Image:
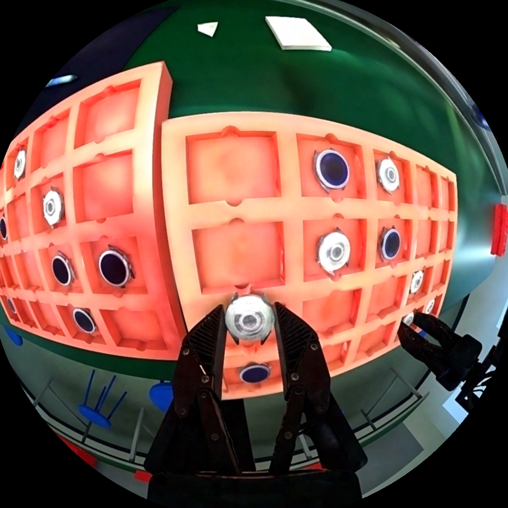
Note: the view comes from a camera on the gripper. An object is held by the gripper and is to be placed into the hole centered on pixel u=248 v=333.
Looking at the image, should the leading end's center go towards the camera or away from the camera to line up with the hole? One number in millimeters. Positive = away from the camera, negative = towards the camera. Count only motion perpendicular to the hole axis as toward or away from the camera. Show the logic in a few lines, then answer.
Leading end at (249, 316), hole at (248, 333)
Gap along the axis ≈ 18.0 mm
Pushed straight in, it lands at (247, 306)
Its miss has a component of 26.8 px towards the camera
Scale that way ≈ 0.8 px/mm
Offset = 26.8 / 0.8 = 33.5 mm
So: 33.5
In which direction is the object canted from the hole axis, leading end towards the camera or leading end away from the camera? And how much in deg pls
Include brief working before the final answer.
Leading end at (249, 316)
10 mm back along its center line: (249, 321)
If it were straight, that would be at (251, 323)
The difference has a component of 2.1 px towards the camera
At about 0.96 px/mm, that's 2.1 / 0.96 = 2.2 mm
Its rear end leans asin(2.2 / 10) = 13° that way, so its leading end points away from the camera
So: 13° away
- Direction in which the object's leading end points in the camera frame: [-0.01, -0.06, 1.00]
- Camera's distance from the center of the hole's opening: 19.7 cm
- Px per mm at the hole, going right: 1.0
